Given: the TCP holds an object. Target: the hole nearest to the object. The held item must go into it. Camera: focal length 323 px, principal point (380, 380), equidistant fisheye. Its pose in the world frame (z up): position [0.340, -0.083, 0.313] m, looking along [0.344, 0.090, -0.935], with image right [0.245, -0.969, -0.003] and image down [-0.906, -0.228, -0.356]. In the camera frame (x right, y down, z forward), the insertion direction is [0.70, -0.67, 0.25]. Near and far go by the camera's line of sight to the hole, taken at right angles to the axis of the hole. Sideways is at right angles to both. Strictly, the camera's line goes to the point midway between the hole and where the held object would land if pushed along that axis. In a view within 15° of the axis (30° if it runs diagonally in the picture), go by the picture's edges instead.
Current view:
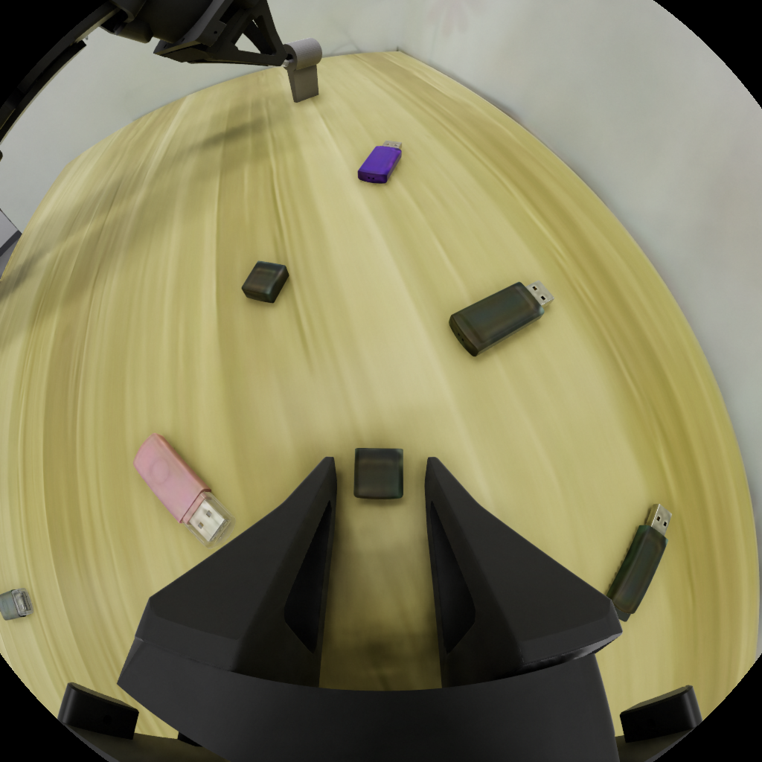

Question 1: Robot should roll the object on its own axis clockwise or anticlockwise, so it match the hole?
anticlockwise
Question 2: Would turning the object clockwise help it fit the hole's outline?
No.
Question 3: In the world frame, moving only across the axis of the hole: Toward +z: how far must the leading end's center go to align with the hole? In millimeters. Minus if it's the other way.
4
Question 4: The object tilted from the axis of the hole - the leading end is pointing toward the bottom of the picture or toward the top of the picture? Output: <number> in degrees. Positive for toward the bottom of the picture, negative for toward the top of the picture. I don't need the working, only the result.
14
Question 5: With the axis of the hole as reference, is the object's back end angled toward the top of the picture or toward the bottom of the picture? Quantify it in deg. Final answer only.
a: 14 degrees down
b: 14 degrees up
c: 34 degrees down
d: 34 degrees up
b
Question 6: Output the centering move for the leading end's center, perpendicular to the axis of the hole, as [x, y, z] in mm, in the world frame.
[-0.4, -0.8, 3.6]
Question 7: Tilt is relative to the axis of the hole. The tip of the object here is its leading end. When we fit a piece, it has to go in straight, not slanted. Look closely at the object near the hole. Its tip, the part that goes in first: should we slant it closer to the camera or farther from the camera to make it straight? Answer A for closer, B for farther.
A
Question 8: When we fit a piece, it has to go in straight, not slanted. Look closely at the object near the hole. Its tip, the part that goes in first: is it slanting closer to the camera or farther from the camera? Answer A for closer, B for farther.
B
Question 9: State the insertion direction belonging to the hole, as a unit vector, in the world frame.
[0.86, -0.50, 0.00]
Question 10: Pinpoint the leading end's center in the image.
(284, 62)
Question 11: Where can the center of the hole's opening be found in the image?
(287, 57)
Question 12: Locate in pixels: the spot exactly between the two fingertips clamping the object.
(278, 60)
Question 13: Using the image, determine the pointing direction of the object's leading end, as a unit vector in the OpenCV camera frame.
[0.61, -0.61, 0.51]
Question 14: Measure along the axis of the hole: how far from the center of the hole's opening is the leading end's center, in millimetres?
4 mm
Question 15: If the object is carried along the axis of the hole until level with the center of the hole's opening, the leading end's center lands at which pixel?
(287, 61)
